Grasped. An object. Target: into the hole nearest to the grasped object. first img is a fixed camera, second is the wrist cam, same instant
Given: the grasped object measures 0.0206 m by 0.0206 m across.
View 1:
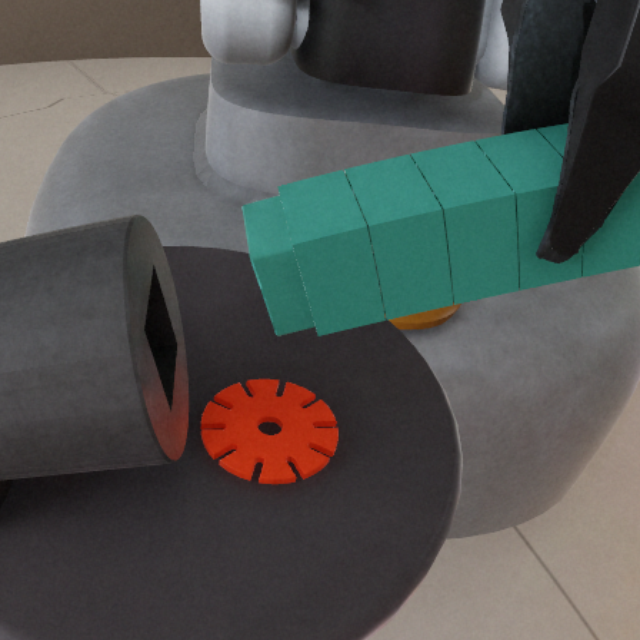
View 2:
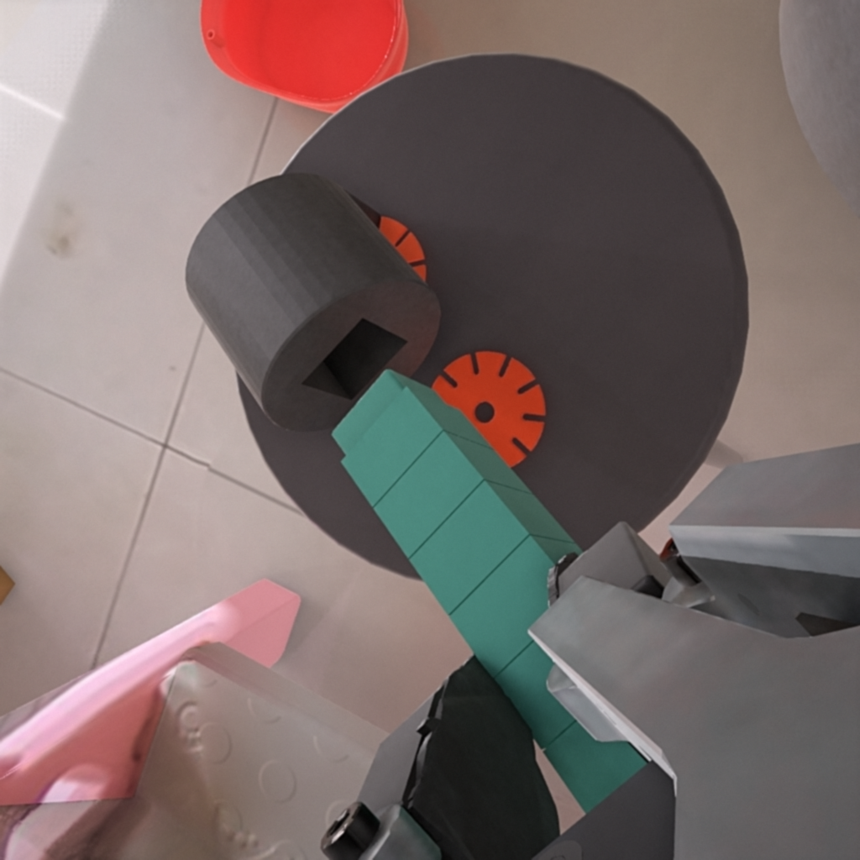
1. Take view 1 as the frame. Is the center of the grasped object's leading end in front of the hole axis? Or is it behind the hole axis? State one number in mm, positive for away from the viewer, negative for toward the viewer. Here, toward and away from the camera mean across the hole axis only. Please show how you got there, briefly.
View 1: leading end at x=259, y=269, hole at x=162, y=337
View 2: leading end at x=384, y=411, hole at x=356, y=361
Let g be the gap along the axis, d the offset away from view 1's camera, and s the offset downward in view 1
s ≈ -10.3 mm
In view 1 it looks 19.5 mm out along the axis: 0.98 g + 0.2 d + 0.01 s = 19.5
In view 2 it looks -1.7 mm across the axis (right is positive): 0.95 d - 0.32 s = -1.7
Solving: g = 21.1 mm, d = -5.3 mm
=> -5.3
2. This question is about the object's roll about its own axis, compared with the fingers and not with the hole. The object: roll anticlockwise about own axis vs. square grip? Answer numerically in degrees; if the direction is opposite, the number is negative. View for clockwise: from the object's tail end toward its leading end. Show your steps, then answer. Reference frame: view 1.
Across its leading end, its midline runs from x=245, y=229 to x=271, y=307
Square in the fingers, that would run from x=244, y=226 to x=272, y=310
So it's rolled about 7° anticlockwise
=> 7
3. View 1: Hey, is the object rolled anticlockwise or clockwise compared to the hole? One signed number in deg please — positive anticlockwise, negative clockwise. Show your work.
Across its leading end, its midline runs from x=245, y=229 to x=271, y=307
Matched to the hole, that would run from x=244, y=228 to x=271, y=308
So it's rolled about 2° anticlockwise
=> 2
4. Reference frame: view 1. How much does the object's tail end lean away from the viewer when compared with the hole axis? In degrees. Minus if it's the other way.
-2
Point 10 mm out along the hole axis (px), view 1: x=212, y=330
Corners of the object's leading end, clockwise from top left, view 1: x=240, y=203, x=266, y=279, x=276, y=338, x=249, y=258
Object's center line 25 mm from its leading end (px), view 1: x=389, y=237
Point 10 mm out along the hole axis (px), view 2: x=378, y=390
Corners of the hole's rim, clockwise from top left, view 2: x=362, y=317, x=408, y=341, x=351, y=400, x=300, y=384
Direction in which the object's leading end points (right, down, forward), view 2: [-0.54, -0.66, 0.52]
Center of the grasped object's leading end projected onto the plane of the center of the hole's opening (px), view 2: x=334, y=345
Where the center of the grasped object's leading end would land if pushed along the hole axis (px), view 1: x=148, y=285
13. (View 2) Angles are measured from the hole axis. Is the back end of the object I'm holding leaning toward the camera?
Yes.
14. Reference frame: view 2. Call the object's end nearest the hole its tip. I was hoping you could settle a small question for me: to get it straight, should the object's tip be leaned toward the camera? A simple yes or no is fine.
Yes
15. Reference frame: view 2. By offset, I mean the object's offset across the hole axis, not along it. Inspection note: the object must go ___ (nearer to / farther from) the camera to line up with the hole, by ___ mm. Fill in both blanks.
Farther from, 11.5 mm
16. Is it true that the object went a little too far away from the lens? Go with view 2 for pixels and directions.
No
